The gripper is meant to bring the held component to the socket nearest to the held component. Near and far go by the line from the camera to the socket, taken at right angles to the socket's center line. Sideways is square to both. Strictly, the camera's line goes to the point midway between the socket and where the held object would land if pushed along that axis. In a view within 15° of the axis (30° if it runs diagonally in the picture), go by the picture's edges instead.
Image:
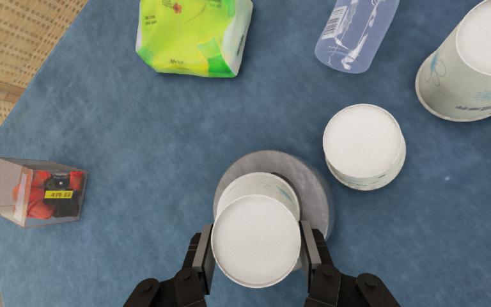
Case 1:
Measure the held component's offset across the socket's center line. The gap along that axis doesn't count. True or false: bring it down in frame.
False
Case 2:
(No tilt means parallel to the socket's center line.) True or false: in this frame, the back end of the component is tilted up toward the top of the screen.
False
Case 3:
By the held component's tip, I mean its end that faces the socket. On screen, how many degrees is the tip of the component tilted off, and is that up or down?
9°, up
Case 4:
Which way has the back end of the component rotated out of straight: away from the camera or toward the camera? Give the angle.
Toward the camera, 20°
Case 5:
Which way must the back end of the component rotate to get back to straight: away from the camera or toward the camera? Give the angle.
Away from the camera, 20°
